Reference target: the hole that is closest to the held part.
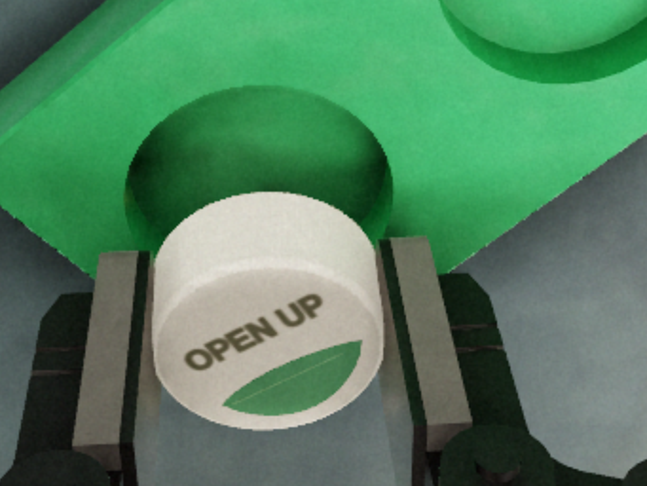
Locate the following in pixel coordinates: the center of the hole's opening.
(260, 200)
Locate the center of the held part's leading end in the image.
(266, 279)
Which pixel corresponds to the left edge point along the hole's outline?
(124, 208)
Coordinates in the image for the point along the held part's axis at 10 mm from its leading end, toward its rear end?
(268, 330)
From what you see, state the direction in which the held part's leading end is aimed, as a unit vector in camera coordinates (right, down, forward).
[-0.08, -0.55, 0.83]
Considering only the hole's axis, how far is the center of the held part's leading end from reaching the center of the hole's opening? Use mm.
3 mm
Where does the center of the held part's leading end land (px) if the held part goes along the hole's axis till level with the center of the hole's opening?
(265, 265)
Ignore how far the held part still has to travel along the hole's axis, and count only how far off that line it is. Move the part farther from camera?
No
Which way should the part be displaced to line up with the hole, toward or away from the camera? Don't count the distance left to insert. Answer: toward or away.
toward
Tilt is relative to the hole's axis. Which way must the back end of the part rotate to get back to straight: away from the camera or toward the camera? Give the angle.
Toward the camera, 3°
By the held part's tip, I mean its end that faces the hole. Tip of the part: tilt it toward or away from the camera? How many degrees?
Away, 3°
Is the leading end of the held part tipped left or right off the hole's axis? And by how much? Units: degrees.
0°
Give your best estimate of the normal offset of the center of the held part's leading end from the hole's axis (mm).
11
